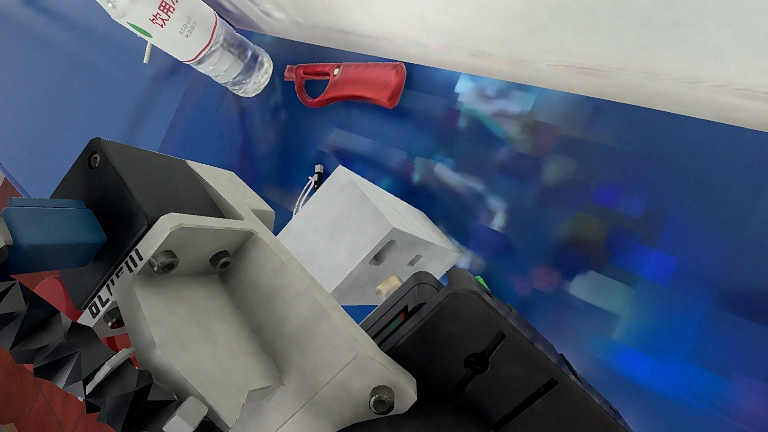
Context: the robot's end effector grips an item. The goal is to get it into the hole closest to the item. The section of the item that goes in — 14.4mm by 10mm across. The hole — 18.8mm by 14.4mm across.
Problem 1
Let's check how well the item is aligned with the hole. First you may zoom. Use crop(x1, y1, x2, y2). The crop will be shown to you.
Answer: crop(330, 210, 430, 310)
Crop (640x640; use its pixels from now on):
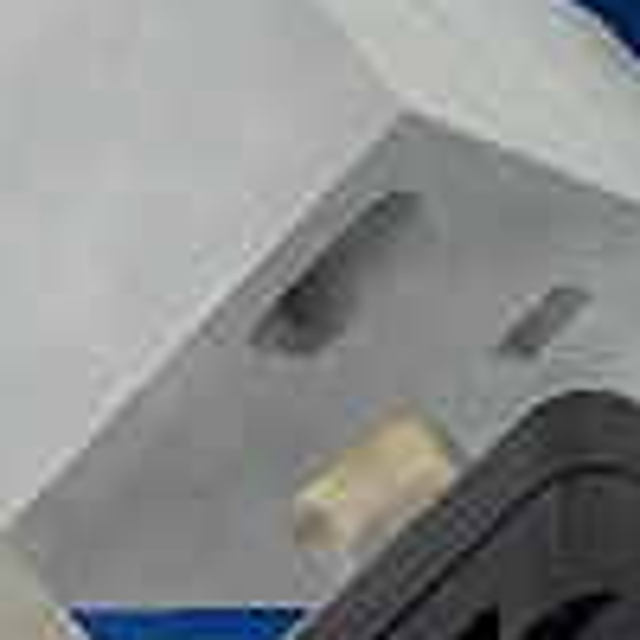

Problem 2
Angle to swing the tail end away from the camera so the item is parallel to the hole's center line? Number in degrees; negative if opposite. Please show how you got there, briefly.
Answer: Leading end at (355, 459)
10 mm back along its center line: (426, 554)
If it were straight, that would be at (427, 552)
The difference has a component of 0.4 px farther from the camera
At about 3.66 px/mm, that's 0.4 / 3.66 = 0.1 mm
Its tail end leans asin(0.1 / 10) = 1° that way, so its leading end points closer to the camera
So: -1

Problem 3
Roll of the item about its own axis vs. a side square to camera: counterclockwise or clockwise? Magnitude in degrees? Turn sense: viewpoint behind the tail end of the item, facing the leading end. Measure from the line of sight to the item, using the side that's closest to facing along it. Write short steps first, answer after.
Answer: Across its leading end, its midline runs from (291, 514) to (419, 405)
Square to the camera, that would run from (287, 511) to (422, 408)
So it's rolled about 9° counterclockwise
So: counterclockwise, 9°

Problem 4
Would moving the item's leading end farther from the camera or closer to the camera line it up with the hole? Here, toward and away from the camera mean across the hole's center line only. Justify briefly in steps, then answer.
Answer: Leading end at (355, 459), hole at (351, 275)
Gap along the axis ≈ 11.3 mm
Pushed straight in, it lands at (277, 359)
Its miss has a component of 19.8 px farther from the camera
Scale that way ≈ 4.62 px/mm
Offset = 19.8 / 4.62 = 4.3 mm
So: closer

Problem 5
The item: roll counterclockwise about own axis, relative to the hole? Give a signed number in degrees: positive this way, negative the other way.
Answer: -10

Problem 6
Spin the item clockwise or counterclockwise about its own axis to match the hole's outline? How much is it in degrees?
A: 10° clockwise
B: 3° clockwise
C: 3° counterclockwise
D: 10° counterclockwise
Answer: D
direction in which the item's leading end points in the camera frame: [-0.57, -0.69, 0.45]
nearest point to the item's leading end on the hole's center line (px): (431, 374)
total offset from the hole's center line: 10.2 mm
